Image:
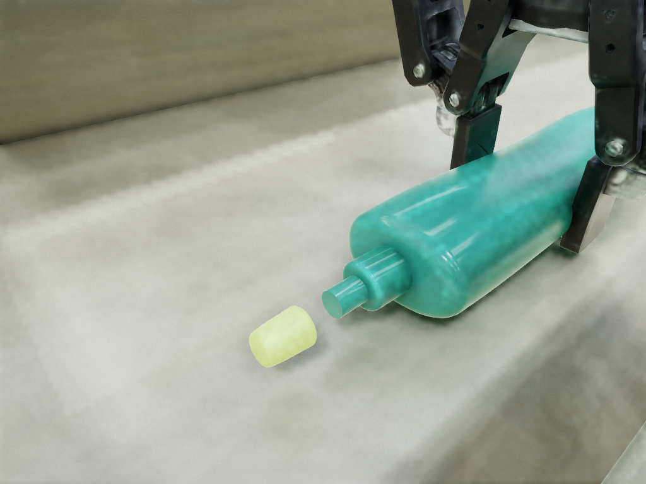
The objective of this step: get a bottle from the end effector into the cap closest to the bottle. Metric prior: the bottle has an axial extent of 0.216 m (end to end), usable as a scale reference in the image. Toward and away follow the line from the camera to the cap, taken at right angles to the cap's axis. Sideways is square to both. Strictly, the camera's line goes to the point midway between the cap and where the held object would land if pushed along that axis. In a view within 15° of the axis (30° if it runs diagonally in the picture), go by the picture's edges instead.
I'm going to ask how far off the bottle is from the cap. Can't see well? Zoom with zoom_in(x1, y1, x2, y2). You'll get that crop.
zoom_in(280, 240, 400, 360)
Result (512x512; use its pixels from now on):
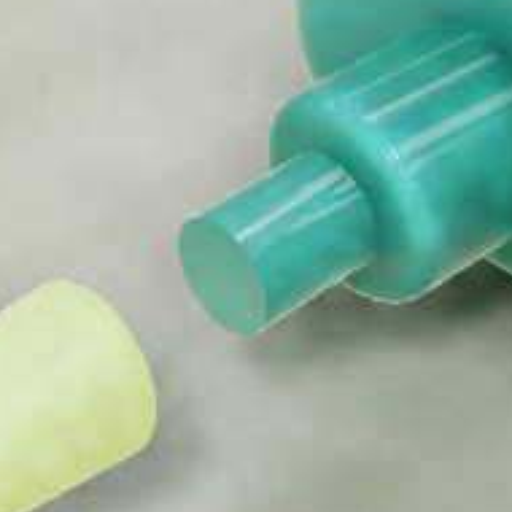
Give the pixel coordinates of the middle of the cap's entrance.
(101, 361)
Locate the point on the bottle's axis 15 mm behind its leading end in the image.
(381, 179)
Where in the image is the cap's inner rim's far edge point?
(71, 378)
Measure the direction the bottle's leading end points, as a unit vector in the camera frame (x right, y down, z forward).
[-0.75, 0.37, -0.54]
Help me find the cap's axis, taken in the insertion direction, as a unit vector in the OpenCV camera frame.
[-0.75, 0.35, -0.56]
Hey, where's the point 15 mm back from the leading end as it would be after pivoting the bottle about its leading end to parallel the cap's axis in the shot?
(381, 184)
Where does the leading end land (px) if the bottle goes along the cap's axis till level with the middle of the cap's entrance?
(104, 343)
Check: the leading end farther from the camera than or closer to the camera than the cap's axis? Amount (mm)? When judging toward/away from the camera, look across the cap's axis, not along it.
1.5 mm closer
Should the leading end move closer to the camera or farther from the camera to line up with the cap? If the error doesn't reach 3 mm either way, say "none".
none
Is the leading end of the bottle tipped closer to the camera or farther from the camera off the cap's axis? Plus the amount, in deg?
1° farther
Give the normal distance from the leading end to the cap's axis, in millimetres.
1.7
